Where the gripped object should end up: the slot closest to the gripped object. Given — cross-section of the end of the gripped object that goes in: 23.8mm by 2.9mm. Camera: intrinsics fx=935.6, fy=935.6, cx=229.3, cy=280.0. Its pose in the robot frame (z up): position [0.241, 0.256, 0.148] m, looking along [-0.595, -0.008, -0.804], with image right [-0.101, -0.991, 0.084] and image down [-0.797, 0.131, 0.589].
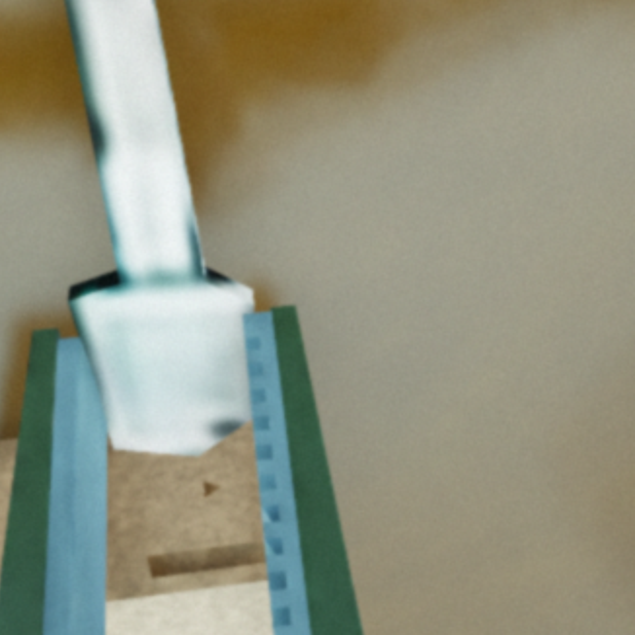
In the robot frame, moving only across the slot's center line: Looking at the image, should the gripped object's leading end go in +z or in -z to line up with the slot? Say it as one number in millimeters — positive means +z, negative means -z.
-2.9
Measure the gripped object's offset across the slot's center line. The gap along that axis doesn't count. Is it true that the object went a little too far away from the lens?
No
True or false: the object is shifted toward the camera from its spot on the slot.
True
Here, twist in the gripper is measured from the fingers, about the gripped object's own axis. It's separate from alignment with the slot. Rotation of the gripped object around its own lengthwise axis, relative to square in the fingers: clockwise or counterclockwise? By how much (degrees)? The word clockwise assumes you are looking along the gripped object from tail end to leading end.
clockwise, 1°
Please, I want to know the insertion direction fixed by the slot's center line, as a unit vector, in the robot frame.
[-1.00, 0.00, 0.00]
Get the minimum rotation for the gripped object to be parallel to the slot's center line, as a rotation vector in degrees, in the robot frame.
[0, 8, 0]
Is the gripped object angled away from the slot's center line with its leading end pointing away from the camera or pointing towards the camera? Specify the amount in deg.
away, 8°
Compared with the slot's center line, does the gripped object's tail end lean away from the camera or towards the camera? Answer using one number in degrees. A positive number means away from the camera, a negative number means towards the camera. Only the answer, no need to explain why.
-8
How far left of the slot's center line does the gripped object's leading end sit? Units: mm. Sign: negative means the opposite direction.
1.5
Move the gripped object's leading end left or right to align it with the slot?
right
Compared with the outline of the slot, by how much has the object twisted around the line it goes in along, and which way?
Clockwise, 3°.
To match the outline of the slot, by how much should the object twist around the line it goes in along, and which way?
Anticlockwise, 3°.
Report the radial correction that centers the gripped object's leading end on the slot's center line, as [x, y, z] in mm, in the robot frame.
[0.0, -1.2, -2.9]
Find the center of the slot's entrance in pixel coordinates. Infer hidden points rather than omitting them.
[215, 558]
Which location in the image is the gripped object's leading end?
[187, 449]
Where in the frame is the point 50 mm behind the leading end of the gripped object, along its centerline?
[142, 218]
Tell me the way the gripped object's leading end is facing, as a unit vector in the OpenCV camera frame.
[0.08, 0.71, 0.70]
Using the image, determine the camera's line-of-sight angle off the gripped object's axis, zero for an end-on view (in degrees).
36°
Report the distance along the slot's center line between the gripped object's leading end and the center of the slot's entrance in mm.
32.6 mm
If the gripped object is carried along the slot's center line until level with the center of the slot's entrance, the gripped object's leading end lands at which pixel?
[210, 572]
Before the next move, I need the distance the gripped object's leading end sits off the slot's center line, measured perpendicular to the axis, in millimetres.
3.1 mm
